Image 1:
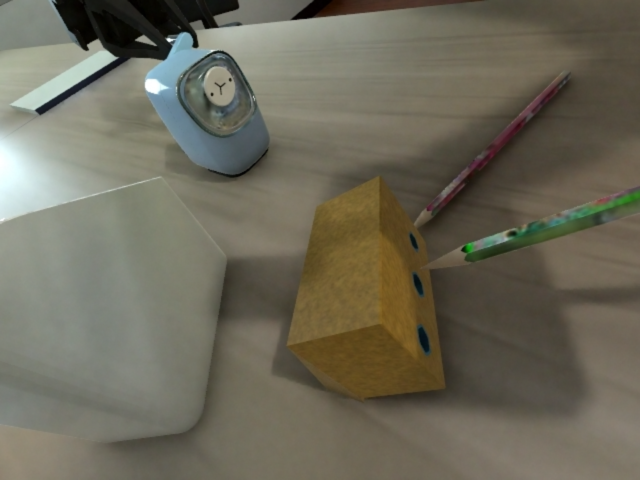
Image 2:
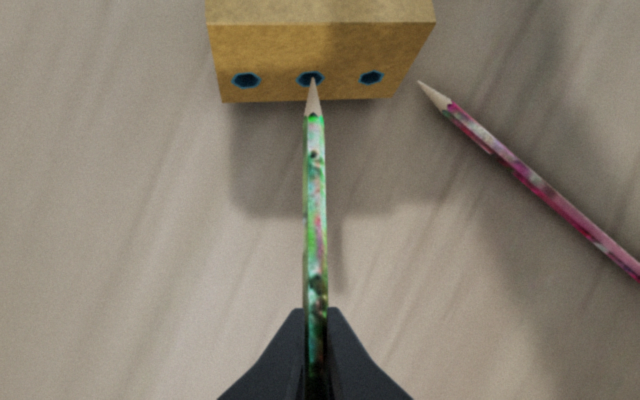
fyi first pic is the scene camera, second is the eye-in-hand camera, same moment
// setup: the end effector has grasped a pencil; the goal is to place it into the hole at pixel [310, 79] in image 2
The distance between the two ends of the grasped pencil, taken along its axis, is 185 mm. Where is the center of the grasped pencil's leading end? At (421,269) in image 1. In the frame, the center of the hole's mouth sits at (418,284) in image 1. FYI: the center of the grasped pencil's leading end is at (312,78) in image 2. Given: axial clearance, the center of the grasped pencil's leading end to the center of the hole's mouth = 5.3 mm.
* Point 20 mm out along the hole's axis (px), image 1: (466,270)
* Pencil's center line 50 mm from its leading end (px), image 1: (570,221)
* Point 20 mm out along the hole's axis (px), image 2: (315,124)
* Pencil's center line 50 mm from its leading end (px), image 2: (314,200)
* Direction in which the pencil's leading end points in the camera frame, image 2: [-0.02, -0.92, 0.40]
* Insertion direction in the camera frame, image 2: [-0.11, -0.96, 0.26]
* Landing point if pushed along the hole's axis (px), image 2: (311,65)
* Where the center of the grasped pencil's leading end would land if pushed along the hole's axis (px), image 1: (408,273)

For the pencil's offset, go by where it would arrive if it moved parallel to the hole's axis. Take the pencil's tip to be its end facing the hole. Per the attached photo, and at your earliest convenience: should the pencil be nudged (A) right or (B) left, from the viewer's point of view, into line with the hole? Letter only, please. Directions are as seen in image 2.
B

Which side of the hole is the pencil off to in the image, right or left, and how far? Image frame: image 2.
Right, 1 mm

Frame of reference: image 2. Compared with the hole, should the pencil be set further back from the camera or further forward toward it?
Further back

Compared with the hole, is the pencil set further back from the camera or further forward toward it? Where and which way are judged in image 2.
Further forward

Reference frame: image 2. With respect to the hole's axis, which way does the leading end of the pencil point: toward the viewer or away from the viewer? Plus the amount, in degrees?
Away, 9°

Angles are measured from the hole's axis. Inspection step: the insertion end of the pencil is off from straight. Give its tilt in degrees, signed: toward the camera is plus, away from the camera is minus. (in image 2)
-9°

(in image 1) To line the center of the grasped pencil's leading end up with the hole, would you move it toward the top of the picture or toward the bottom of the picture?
Down

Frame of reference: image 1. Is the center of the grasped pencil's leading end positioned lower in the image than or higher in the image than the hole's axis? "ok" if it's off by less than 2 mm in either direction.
Higher
